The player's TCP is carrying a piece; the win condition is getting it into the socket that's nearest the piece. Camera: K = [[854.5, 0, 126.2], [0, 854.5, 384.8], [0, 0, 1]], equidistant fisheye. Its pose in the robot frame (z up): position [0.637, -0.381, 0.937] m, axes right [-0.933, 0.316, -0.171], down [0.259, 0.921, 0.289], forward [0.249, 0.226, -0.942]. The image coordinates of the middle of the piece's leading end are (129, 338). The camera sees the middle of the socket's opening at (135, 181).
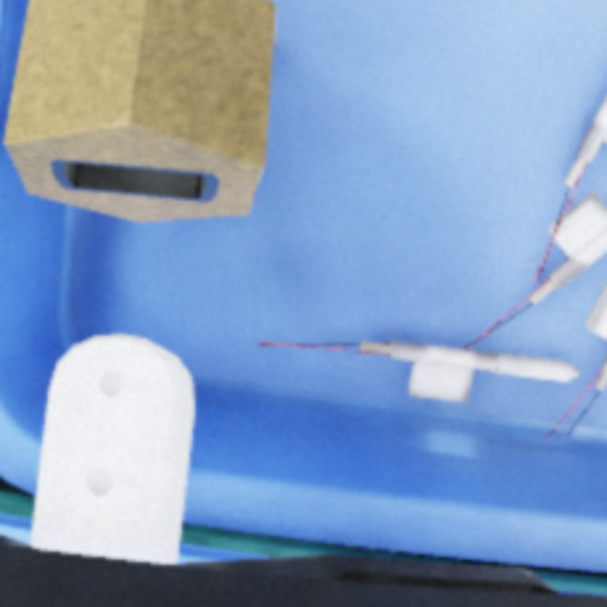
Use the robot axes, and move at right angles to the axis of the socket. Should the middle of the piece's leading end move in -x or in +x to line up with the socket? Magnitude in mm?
4.2 mm +x
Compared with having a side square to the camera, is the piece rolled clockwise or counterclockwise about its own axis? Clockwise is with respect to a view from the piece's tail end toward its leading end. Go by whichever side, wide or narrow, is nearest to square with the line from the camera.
Counterclockwise
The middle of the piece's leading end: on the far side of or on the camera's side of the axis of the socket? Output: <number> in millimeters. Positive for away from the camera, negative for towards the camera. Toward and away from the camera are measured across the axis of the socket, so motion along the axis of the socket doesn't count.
-7.9
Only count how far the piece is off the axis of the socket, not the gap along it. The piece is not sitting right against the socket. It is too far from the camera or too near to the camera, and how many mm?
Too near to the camera, by 7.9 mm.
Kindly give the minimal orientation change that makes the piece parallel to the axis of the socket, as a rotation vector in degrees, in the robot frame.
[0, 0, 0]
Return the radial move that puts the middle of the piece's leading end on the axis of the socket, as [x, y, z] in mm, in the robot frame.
[4.2, 1.6, -6.8]
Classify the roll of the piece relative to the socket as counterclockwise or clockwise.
Counterclockwise
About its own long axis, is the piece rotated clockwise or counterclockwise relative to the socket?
Counterclockwise
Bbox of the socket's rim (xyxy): [61, 162, 206, 200]
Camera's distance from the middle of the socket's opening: 14.4 cm
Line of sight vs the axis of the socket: 70.0°
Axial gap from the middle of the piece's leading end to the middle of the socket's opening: 28.0 mm
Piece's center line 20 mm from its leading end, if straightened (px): (114, 470)
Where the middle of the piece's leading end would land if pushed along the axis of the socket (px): (149, 166)
